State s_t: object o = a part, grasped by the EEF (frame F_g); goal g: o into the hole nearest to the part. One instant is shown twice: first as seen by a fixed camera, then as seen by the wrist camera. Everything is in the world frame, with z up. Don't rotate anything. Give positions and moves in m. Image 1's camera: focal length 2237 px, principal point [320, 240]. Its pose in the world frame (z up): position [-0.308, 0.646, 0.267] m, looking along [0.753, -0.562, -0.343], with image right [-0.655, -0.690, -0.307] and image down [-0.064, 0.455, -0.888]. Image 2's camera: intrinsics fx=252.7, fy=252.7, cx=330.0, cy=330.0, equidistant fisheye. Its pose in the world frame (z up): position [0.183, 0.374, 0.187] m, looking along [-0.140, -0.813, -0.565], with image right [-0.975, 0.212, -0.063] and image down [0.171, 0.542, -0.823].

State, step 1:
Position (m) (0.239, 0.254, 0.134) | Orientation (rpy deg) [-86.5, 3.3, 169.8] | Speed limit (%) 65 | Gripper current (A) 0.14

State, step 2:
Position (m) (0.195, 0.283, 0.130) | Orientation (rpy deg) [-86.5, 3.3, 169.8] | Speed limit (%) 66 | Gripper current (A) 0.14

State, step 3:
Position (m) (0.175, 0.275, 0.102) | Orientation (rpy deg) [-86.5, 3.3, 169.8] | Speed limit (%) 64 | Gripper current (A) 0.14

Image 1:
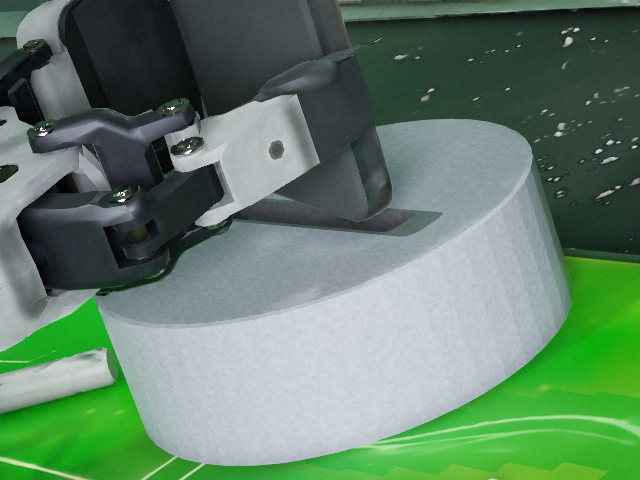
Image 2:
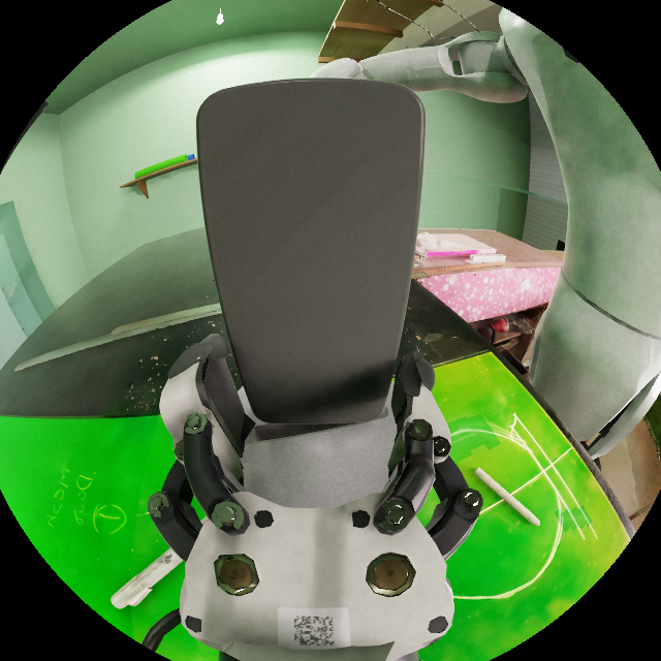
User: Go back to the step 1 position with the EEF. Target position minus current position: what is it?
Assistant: (0.064, -0.021, 0.032)

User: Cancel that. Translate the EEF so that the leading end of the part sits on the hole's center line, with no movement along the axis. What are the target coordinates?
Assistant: (0.180, 0.274, 0.102)

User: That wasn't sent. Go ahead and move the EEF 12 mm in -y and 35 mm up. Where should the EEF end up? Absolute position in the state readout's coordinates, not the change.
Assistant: (0.175, 0.263, 0.137)
